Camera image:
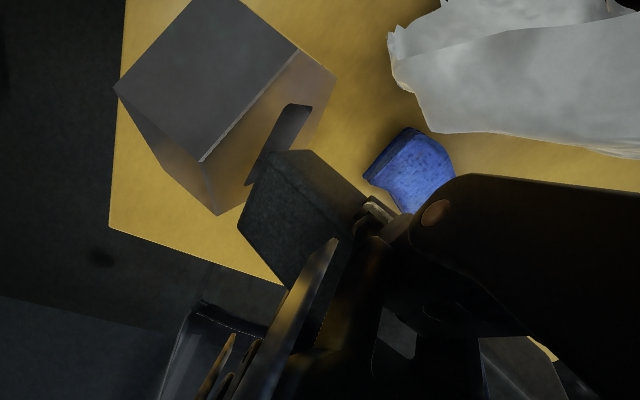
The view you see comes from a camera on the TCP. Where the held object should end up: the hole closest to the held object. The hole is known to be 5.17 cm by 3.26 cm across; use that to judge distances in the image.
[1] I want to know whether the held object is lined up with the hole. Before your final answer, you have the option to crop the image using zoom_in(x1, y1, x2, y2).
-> zoom_in(150, 70, 470, 390)
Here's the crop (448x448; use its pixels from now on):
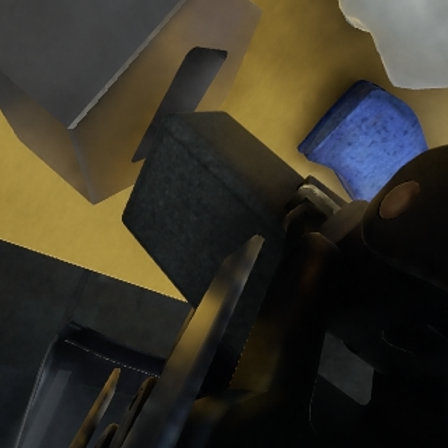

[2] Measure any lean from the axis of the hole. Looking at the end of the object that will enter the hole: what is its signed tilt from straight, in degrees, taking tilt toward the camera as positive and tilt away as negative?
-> -14°

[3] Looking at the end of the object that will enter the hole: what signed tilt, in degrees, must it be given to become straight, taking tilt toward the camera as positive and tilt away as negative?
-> 14°

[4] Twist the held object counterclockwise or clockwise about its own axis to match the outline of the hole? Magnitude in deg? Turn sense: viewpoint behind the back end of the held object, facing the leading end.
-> clockwise, 2°

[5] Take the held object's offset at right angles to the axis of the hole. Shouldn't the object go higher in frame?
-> Yes

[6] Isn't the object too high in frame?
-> No

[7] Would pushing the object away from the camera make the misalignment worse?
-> No

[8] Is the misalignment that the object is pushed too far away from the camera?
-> No
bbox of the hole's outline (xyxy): [128, 44, 230, 165]
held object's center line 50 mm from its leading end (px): [265, 261]
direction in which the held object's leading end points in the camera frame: [-0.69, -0.66, 0.29]
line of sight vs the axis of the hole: 70°
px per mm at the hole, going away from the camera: 1.0
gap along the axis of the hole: 12.7 mm
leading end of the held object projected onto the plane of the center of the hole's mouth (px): [144, 141]
